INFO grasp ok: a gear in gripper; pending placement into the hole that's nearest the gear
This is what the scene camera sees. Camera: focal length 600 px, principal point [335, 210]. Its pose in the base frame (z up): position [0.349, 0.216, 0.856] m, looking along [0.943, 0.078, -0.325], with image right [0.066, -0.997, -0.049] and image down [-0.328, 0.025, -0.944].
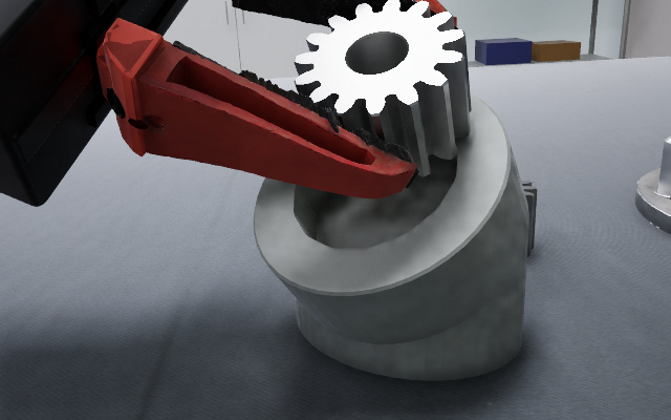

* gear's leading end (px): [393, 125]
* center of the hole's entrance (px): [371, 176]
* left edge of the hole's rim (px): [294, 216]
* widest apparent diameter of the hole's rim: 175 px
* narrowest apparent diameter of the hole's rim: 119 px
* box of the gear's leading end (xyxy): [319, 72, 471, 185]
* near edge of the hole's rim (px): [399, 236]
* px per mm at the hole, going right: 3.7
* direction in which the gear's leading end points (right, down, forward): [0.23, 0.58, 0.78]
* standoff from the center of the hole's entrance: 6 mm
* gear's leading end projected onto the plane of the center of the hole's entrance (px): [399, 138]
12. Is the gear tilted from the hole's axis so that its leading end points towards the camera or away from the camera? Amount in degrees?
away, 6.9°
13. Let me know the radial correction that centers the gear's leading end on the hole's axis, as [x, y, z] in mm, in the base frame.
[-8.5, 8.0, -8.2]
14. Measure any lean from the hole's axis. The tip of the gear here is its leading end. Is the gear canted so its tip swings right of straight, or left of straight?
Left
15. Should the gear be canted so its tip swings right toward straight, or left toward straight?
Right
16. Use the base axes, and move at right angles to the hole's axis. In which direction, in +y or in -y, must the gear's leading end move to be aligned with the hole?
+y
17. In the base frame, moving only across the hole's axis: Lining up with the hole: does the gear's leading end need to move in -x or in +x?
-x
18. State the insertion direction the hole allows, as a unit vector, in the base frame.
[0.48, -0.33, -0.81]
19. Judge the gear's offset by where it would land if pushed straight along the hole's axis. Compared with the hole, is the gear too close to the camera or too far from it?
Too far
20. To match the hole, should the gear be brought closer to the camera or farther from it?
Closer
